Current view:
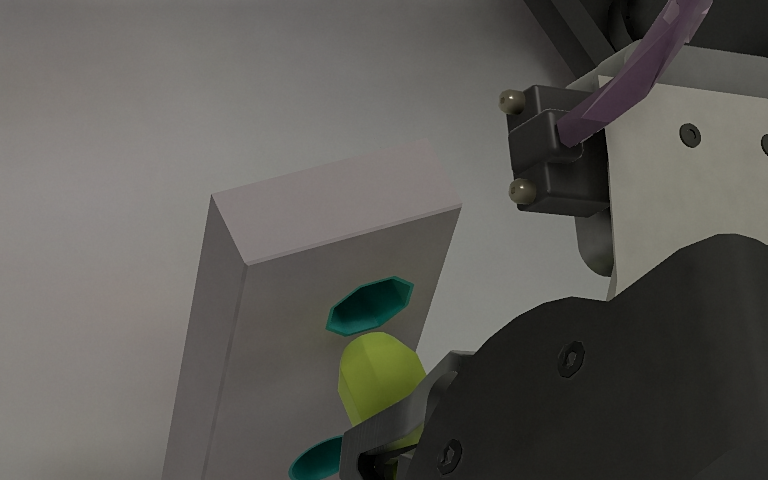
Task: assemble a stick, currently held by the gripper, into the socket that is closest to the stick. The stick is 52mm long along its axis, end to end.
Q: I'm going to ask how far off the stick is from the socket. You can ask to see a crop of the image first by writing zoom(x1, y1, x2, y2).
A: zoom(260, 250, 470, 460)
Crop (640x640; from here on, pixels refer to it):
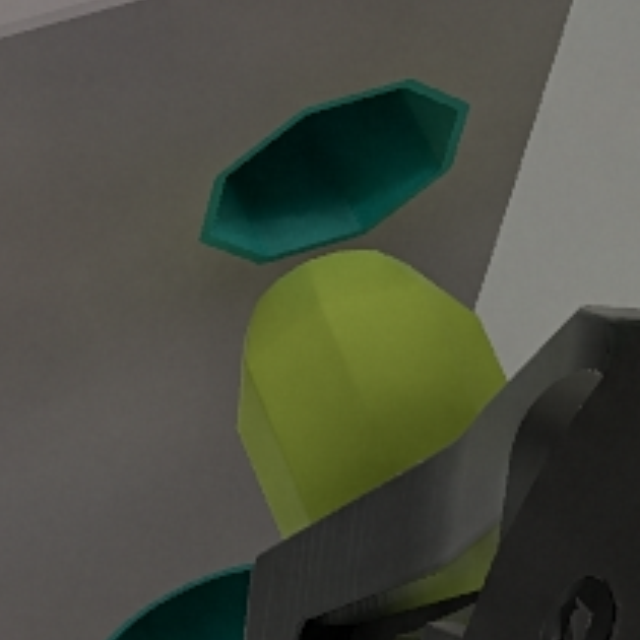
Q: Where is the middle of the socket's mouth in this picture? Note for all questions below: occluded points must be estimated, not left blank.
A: (334, 172)
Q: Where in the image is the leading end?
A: (328, 305)
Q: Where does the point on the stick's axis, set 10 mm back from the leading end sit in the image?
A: (371, 403)
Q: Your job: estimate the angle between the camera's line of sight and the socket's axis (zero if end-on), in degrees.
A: 63
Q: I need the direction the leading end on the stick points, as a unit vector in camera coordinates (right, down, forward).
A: [-0.32, -0.70, 0.64]
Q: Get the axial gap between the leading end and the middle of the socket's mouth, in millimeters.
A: 4.9
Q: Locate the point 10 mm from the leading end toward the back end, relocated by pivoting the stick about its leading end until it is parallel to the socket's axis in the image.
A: (382, 412)
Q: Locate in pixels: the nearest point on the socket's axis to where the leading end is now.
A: (361, 224)
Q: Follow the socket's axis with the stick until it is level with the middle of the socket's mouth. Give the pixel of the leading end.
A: (303, 254)
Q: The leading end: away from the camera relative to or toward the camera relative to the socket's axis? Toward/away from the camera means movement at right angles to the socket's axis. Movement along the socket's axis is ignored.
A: Away
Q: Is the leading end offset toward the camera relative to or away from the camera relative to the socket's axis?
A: Away
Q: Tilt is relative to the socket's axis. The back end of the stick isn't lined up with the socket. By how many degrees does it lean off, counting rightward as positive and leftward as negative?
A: -3°
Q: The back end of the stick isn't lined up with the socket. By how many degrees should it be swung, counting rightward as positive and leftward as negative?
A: +3°
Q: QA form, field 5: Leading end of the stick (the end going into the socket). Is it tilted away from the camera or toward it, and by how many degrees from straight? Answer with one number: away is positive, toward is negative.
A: 11°
